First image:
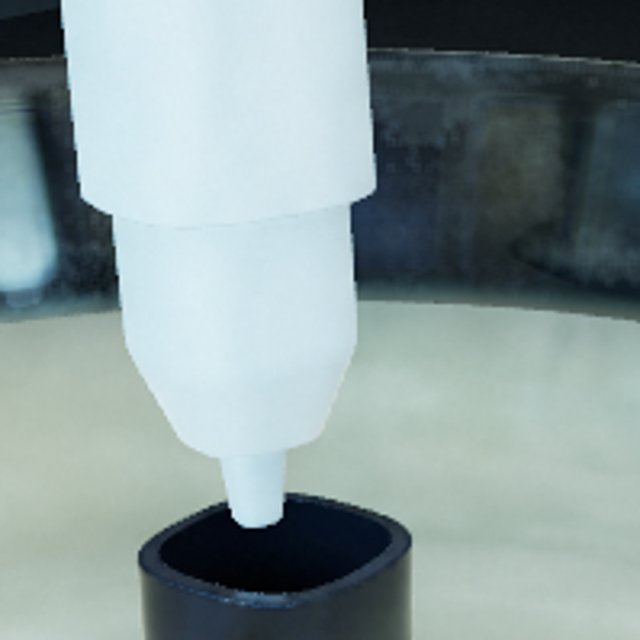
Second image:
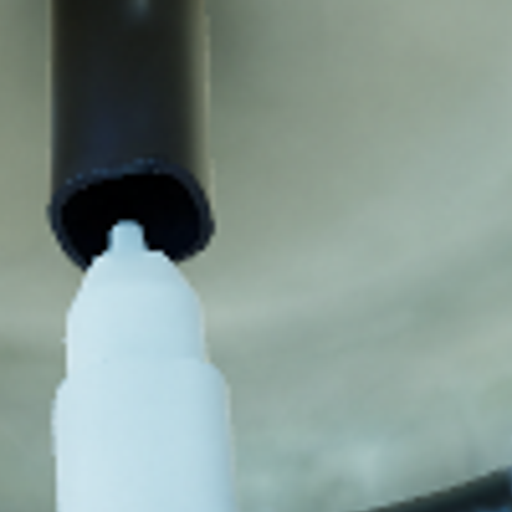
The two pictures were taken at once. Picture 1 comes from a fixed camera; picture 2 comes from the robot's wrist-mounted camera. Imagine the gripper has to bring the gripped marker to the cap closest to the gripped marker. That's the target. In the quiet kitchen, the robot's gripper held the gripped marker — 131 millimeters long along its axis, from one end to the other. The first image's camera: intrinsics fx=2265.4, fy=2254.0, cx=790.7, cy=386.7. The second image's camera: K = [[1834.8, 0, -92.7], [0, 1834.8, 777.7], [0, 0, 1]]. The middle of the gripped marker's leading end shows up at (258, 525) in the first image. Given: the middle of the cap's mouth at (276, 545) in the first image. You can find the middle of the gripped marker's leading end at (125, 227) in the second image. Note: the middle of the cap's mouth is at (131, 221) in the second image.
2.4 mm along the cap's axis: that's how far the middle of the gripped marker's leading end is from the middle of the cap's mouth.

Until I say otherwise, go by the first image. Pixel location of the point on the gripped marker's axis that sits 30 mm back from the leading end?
(223, 120)

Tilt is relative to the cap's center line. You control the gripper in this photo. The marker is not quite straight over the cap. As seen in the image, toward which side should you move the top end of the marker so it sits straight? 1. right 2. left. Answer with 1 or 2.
1

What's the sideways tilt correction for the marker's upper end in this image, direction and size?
Right, 2°

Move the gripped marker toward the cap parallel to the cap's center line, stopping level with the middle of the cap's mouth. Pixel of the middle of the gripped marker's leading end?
(259, 555)

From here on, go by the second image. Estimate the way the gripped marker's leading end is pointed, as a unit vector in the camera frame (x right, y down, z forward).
[-0.01, -0.90, 0.43]

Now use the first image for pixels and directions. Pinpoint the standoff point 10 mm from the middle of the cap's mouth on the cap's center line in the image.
(271, 419)

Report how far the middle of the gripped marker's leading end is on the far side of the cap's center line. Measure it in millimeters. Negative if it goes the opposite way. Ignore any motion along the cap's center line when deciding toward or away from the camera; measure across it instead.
-1.6

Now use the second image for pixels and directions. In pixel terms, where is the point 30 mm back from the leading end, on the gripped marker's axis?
(142, 448)

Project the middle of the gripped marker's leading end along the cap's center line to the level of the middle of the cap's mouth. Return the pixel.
(125, 210)

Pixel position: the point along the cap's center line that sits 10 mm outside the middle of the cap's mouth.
(133, 292)

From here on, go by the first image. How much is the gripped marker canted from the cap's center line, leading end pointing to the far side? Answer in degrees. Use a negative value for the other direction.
-1

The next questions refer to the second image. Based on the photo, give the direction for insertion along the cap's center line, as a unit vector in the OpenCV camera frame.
[0.03, -0.91, 0.41]

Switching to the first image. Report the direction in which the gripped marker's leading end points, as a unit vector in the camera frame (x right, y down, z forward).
[0.00, 0.94, 0.33]
